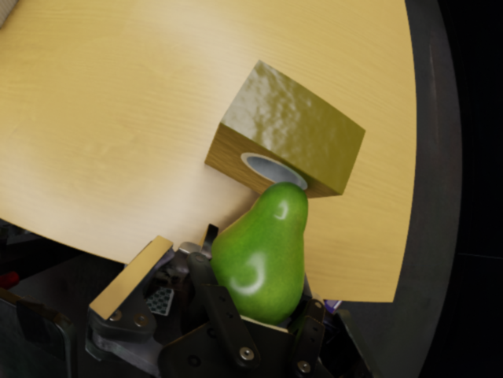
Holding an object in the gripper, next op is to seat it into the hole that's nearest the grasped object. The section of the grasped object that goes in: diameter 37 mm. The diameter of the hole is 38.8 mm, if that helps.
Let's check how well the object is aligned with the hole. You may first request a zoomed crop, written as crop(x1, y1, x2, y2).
crop(140, 110, 370, 340)
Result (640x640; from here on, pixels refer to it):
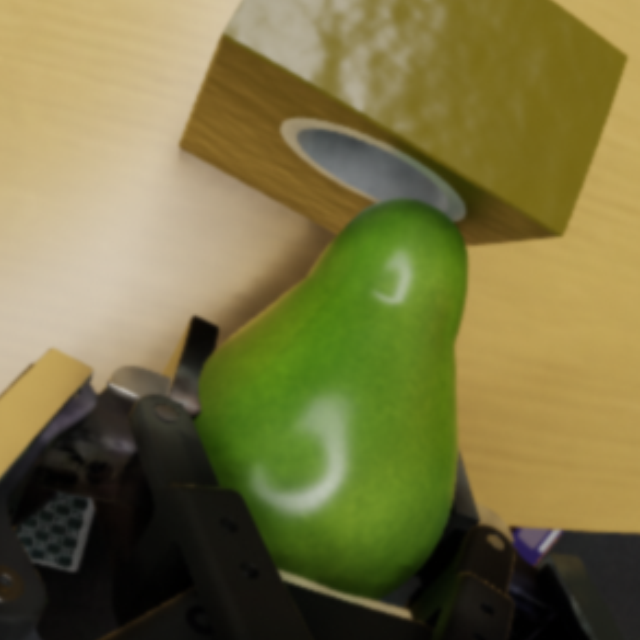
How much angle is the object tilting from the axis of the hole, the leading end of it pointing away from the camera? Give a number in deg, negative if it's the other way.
1
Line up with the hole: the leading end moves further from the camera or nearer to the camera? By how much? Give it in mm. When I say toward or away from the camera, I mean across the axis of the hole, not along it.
5.0 mm nearer
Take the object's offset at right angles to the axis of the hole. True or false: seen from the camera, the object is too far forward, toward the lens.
False
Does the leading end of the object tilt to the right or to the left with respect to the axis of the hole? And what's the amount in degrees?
1° left
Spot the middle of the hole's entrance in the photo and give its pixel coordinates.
[371, 173]
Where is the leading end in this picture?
[426, 208]
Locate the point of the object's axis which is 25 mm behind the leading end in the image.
[383, 304]
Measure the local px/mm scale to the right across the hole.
4.3
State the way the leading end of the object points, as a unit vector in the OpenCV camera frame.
[0.43, -0.88, 0.20]
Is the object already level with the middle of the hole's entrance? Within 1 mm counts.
yes
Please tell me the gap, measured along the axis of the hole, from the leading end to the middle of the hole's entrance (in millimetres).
0.4
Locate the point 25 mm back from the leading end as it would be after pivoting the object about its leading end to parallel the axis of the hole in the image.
[381, 303]
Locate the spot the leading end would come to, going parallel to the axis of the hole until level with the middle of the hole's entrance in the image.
[427, 206]
